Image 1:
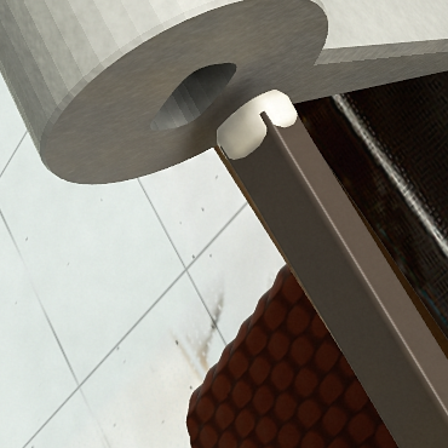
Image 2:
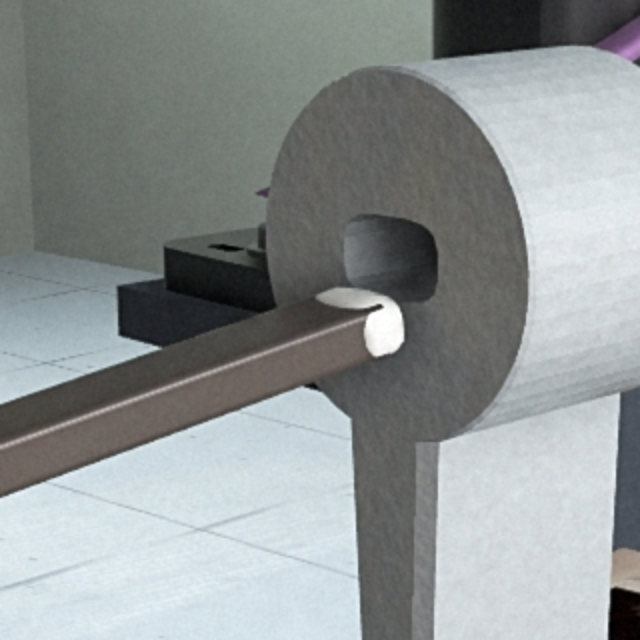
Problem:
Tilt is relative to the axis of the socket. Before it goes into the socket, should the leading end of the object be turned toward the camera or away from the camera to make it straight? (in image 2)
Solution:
away

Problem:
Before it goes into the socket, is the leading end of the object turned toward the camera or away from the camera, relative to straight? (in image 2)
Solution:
toward

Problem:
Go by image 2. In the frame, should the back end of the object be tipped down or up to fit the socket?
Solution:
up

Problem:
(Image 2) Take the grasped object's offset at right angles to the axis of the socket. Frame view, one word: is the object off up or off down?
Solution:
down

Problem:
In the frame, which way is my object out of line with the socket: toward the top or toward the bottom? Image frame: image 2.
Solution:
bottom

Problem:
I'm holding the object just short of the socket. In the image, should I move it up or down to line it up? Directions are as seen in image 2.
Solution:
up
